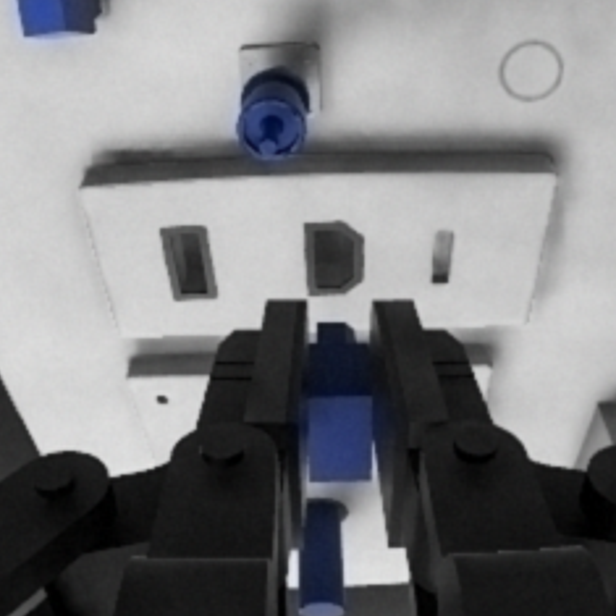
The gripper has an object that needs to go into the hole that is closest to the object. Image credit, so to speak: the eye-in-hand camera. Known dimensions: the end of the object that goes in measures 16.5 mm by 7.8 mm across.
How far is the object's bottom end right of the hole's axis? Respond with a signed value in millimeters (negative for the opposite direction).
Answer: -0.6
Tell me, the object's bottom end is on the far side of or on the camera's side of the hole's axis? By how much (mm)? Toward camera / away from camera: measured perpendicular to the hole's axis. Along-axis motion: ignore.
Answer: Camera's side, 3.8 mm
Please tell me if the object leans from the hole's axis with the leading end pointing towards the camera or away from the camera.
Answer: Away
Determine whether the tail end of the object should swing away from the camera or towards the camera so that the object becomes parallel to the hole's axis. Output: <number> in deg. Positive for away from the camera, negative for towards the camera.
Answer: 8
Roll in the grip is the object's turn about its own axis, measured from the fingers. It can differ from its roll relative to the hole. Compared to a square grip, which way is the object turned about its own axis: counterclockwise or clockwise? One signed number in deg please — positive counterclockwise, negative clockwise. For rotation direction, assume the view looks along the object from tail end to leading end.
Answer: 0
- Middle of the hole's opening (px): (334, 260)
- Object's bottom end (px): (335, 355)
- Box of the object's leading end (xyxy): [316, 322, 354, 386]
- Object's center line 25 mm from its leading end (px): (340, 439)
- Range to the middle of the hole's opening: 17.2 cm
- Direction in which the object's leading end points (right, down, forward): [-0.10, -0.57, 0.81]
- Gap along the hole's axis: 37.5 mm
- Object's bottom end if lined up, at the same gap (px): (338, 367)
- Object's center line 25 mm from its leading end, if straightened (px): (339, 452)
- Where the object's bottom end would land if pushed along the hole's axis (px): (332, 248)
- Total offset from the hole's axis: 3.8 mm
